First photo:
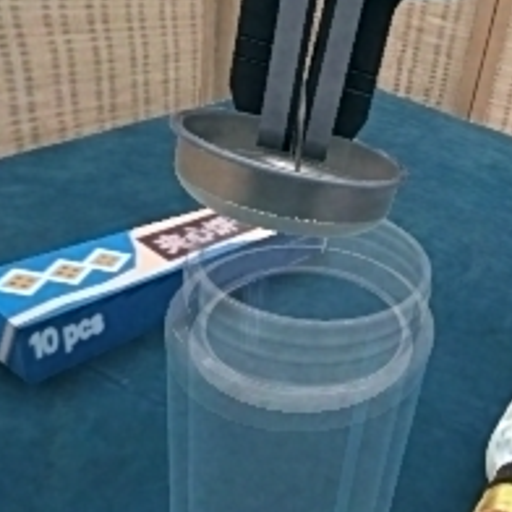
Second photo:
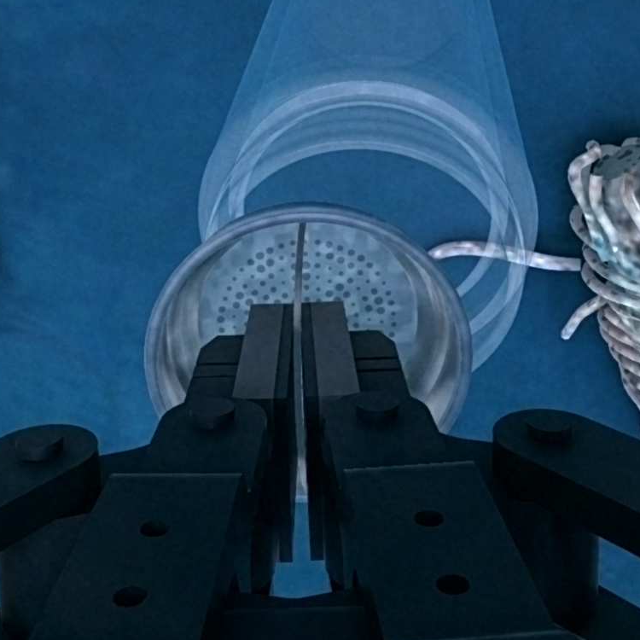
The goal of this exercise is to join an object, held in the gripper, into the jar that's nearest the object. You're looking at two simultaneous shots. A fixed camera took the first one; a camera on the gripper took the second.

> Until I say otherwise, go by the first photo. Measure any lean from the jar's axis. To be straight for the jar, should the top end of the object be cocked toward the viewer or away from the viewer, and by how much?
Toward the viewer, 10°

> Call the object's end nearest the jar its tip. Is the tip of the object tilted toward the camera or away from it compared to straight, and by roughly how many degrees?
Toward the camera, 10°

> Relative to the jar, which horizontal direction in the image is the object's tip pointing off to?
Left

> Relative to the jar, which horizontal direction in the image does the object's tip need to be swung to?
Right

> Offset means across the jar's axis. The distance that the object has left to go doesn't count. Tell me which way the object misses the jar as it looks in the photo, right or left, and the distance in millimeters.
Left, 9 millimeters

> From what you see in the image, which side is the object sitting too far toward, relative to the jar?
The left
